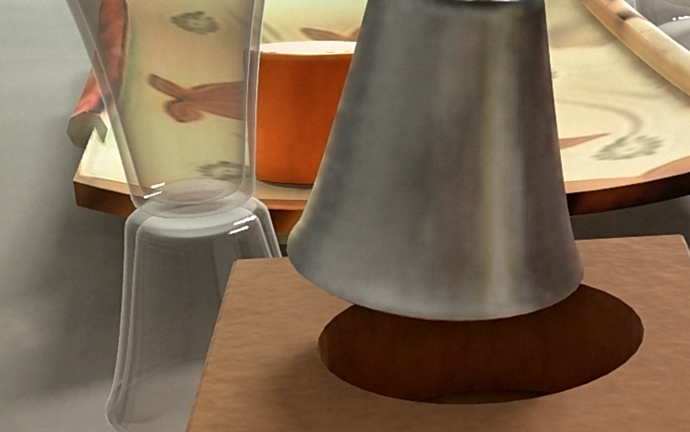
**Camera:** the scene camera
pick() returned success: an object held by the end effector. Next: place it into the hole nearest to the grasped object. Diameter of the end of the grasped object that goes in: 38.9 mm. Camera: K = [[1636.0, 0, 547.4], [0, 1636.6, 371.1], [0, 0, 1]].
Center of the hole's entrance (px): (480, 333)
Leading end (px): (436, 258)
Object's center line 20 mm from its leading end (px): (448, 113)
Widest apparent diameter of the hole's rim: 327 px
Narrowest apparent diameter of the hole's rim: 129 px
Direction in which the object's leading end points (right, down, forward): [-0.11, 0.88, 0.46]
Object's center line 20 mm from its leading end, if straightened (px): (426, 110)
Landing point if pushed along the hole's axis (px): (441, 330)
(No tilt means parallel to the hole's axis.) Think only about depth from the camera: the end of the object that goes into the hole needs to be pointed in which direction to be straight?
Toward the camera
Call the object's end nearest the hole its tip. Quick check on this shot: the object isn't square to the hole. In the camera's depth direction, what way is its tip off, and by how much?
Away from the camera, 3.2°
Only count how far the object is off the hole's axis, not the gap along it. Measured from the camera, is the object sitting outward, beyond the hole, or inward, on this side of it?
Outward
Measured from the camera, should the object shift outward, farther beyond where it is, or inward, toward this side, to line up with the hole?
Inward
